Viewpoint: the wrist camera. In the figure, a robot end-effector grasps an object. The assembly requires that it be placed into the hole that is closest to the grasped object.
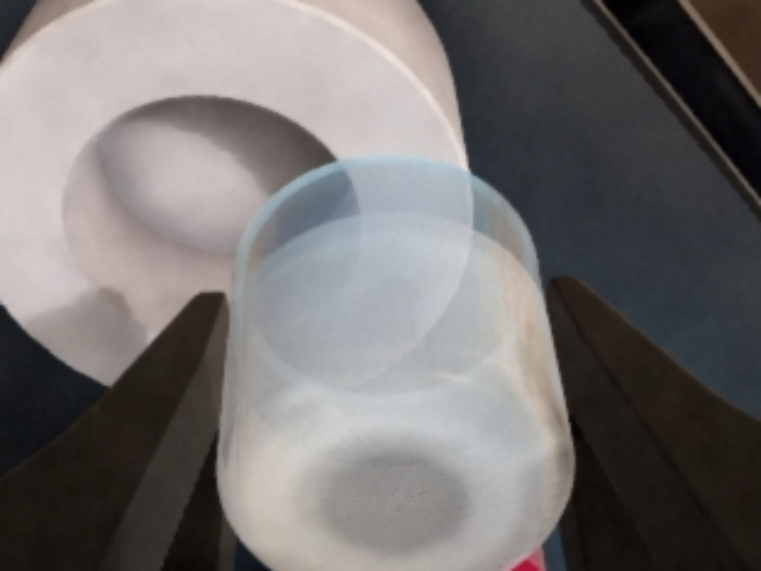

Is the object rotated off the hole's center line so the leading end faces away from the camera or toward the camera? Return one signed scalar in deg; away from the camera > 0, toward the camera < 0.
4
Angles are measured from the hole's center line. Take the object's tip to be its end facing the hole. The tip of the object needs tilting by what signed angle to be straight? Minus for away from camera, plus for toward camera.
+4°
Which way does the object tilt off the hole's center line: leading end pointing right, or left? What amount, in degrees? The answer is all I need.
0°
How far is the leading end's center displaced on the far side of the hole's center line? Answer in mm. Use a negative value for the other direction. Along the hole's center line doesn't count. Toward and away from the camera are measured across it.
-3.6
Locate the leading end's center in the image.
[385, 287]
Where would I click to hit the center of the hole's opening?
[210, 228]
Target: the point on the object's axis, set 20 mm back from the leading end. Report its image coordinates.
[391, 398]
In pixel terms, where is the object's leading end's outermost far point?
[371, 403]
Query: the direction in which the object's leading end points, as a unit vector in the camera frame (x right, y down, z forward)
[-0.01, -0.38, 0.93]
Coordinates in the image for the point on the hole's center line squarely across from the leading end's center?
[197, 297]
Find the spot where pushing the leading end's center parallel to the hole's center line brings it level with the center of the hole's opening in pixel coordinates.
[382, 218]
